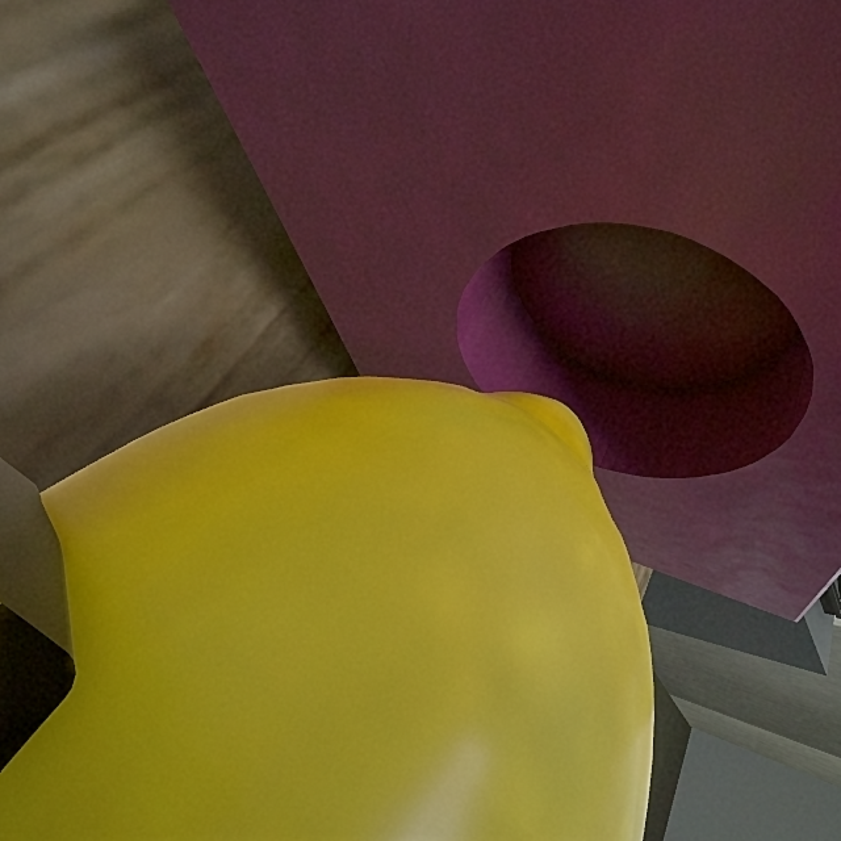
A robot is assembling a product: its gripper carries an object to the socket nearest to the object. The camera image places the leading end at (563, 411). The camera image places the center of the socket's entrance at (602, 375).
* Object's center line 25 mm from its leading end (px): (423, 569)
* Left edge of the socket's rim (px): (456, 315)
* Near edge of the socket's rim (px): (676, 233)
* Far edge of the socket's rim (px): (562, 454)
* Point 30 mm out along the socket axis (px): (510, 571)
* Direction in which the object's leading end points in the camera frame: [0.67, -0.66, 0.33]
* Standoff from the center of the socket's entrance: 10.6 mm
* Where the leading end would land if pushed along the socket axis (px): (592, 352)
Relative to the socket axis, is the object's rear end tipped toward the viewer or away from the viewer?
Away
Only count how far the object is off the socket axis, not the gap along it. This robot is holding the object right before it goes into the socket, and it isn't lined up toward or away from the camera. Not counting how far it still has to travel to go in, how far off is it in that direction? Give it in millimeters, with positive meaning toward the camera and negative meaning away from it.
+3.4 mm
